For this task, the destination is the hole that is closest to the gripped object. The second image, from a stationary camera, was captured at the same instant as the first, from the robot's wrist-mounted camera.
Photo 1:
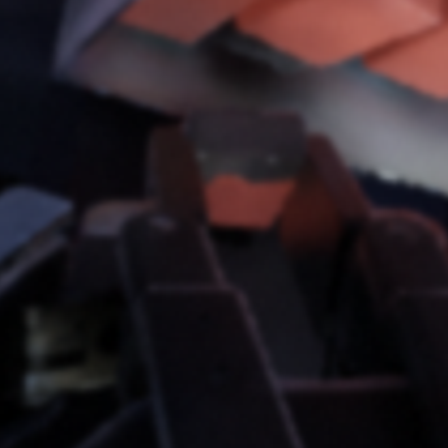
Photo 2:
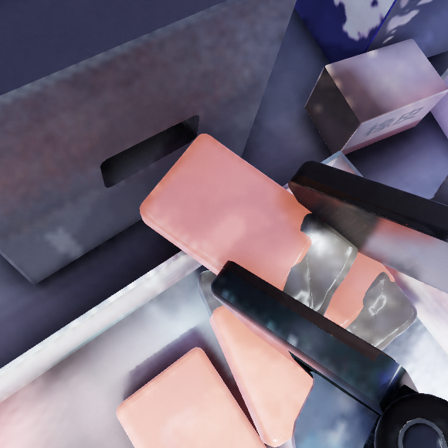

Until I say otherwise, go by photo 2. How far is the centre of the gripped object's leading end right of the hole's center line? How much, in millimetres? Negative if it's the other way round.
0
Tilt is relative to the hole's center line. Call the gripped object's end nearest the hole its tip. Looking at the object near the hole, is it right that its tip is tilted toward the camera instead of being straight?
Yes
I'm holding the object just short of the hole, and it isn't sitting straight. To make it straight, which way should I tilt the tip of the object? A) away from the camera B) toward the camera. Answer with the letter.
A
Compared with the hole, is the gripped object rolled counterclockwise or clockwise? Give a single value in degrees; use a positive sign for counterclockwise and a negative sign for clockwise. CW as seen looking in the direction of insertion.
8
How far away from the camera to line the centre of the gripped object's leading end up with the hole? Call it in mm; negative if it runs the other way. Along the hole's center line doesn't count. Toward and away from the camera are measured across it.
-1
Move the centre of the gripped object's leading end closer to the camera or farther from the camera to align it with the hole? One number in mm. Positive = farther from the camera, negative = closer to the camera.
-1
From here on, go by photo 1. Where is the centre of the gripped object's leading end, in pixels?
x=219, y=202
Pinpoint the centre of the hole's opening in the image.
x=207, y=209
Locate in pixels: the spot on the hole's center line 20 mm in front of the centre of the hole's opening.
x=248, y=197
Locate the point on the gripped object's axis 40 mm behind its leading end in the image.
x=246, y=140
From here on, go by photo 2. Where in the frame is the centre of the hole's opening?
x=152, y=149
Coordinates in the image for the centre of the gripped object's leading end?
x=170, y=173
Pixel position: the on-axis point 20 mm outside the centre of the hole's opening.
x=206, y=221
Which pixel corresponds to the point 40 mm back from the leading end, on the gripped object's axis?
x=321, y=281
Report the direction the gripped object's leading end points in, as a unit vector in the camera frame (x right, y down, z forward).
[-0.81, -0.58, 0.02]
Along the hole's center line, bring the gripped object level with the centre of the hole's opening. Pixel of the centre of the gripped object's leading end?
x=153, y=150
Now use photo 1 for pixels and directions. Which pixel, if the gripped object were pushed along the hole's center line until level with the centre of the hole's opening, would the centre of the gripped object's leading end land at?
x=207, y=206
